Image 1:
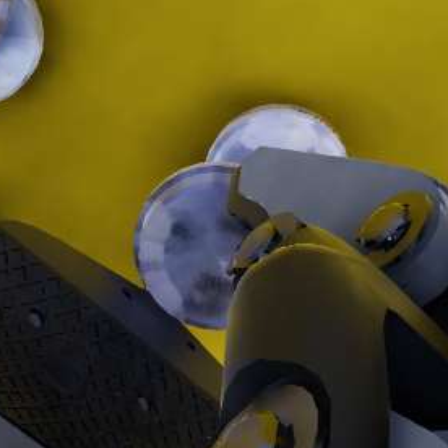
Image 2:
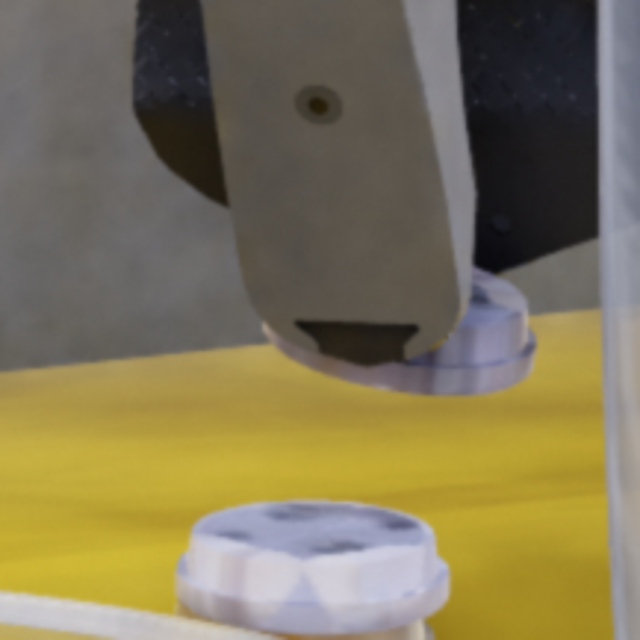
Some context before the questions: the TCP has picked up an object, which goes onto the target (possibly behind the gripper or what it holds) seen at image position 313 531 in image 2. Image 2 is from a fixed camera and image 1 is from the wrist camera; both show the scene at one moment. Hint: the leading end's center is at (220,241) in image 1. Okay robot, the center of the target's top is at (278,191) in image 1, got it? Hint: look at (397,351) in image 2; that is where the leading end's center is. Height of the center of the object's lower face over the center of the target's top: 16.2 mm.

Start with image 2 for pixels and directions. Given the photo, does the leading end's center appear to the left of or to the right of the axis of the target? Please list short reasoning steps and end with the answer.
Leading end at (397,351), target at (313,531)
Gap along the axis ≈ 16.2 mm
Pushed straight on, it lands at (392,516)
Its miss has a component of 79.3 px to the right
Scale that way ≈ 10.54 px/mm
Offset = 79.3 / 10.54 = 7.5 mm
Answer: right
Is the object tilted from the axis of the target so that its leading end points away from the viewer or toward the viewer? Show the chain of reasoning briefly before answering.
If it were straight, the object would be seen about 76° from end-on
It's seen about 72° from end-on
Its tail end leans 76 - 72 = 4° toward the viewer, so its leading end points away from the viewer
Answer: away
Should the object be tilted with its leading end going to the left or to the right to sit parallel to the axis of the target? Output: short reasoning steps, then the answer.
Leading end at (397,351)
10 mm back along its center line: (413,251)
If it were straight, that would be at (399,248)
The difference has a component of 13.8 px to the right
At about 10.56 px/mm, that's 13.8 / 10.56 = 1.3 mm
Its tail end leans asin(1.3 / 10) = 7° that way, so its leading end points to the left
Answer: right
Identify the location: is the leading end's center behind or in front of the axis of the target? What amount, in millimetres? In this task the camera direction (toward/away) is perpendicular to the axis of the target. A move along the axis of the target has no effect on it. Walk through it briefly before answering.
Image 2: leading end at (397,351), target at (313,531)
Image 1: leading end at (220,241), target at (278,191)
Let g be the gap along the axis, d the offset away from image 2's camera, and s the offset to the right in image 2
s ≈ 7.5 mm
In image 2 it looks 17.2 mm out along the axis: 0.97 g + 0.26 d = 17.2
In image 1 it looks -9.5 mm across the axis (right is positive): -0.61 d - 0.79 s = -9.5
Solving: g = 16.2 mm, d = 5.9 mm
Answer: behind, 5.9 mm
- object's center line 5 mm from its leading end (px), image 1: (217,253)
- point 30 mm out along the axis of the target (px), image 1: (286,283)
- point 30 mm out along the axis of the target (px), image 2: (320,221)
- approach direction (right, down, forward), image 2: [-0.03, 0.98, 0.18]
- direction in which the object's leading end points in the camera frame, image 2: [-0.17, 0.95, 0.25]
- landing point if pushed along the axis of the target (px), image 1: (222,196)
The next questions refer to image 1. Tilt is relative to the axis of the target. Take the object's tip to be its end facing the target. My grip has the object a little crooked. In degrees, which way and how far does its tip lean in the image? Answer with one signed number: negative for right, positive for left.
-4°
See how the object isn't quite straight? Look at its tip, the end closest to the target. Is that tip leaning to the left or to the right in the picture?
Right
